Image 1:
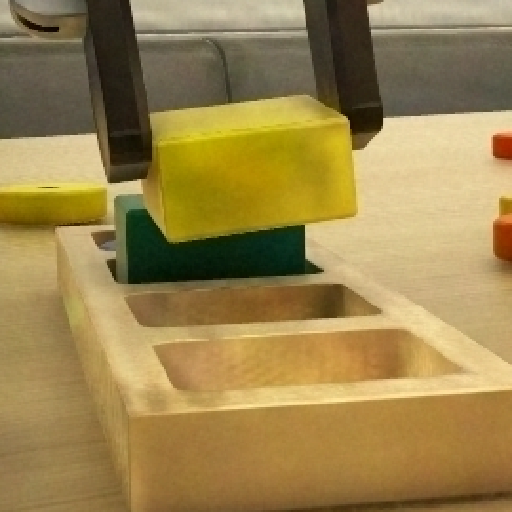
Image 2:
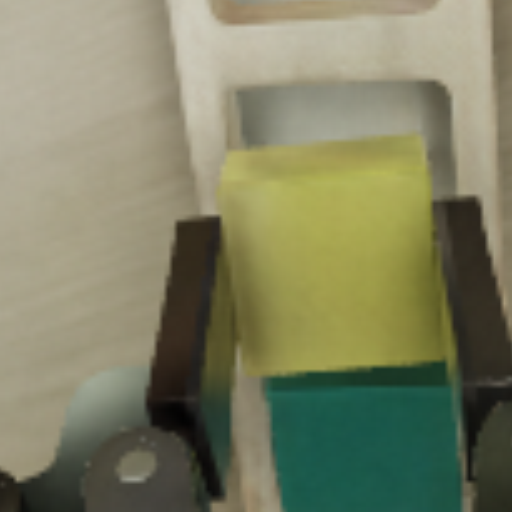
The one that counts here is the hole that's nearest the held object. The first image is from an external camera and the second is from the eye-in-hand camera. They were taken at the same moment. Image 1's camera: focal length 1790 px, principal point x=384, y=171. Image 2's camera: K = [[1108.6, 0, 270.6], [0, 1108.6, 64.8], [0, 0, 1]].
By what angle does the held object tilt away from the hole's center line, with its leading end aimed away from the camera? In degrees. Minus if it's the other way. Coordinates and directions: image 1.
6
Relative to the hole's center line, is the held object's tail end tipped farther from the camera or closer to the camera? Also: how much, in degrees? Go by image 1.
Closer, 6°
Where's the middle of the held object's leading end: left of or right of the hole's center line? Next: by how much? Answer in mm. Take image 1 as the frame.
0 mm
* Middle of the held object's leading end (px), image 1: x=247, y=213
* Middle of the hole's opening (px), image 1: x=248, y=303
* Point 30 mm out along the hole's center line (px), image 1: x=243, y=128
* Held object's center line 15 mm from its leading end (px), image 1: x=238, y=126
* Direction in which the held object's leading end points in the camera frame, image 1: [0.09, 0.98, 0.18]
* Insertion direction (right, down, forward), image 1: [0.02, 1.00, 0.08]
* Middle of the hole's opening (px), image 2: x=343, y=185
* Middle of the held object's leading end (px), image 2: x=334, y=230
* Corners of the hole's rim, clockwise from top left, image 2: x=219, y=89, x=451, y=77, x=463, y=278, x=246, y=282
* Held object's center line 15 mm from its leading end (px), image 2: x=333, y=272
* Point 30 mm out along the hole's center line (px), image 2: x=328, y=276
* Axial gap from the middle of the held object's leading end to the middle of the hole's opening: 15 mm
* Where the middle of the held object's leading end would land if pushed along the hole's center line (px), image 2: x=341, y=187
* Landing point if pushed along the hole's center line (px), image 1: x=250, y=303
